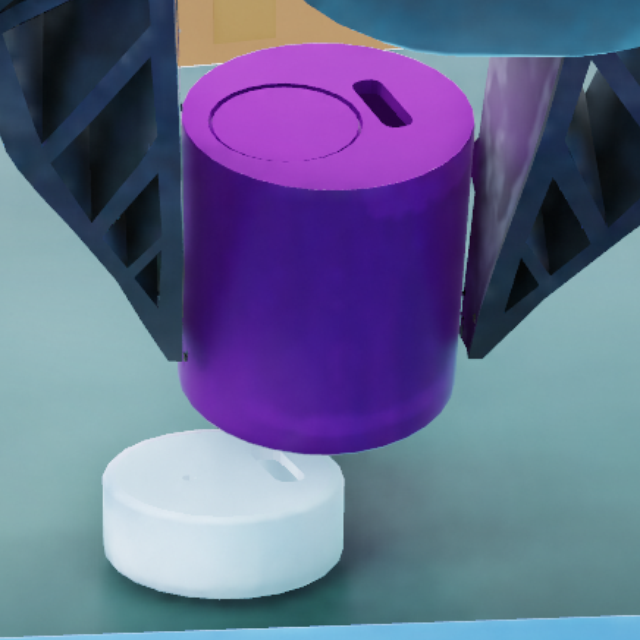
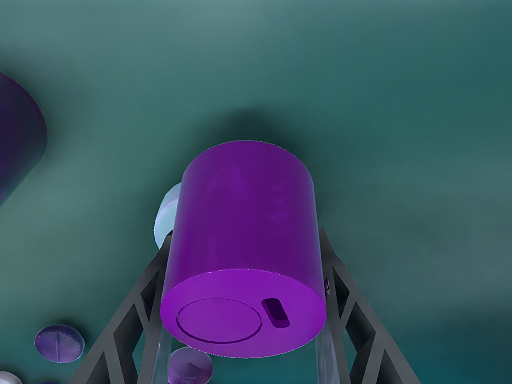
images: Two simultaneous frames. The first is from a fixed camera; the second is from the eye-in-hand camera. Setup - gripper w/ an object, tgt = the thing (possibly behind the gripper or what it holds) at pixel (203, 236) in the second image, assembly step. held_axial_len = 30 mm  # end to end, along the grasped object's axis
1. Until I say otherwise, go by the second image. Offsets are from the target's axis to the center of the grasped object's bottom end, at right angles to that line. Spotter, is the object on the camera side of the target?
Yes
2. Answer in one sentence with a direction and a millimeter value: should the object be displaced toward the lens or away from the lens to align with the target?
It should be displaced 15.8 mm away from the lens.
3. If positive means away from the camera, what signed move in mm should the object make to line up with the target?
+15.8 mm
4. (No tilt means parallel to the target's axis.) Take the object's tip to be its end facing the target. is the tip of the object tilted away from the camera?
no
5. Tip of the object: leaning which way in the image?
Left
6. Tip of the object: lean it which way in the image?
Right
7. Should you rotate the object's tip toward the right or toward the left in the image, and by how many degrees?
Toward the right, 2°
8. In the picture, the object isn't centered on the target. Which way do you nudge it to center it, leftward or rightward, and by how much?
Leftward, 8.3 mm
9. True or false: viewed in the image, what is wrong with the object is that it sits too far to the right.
True
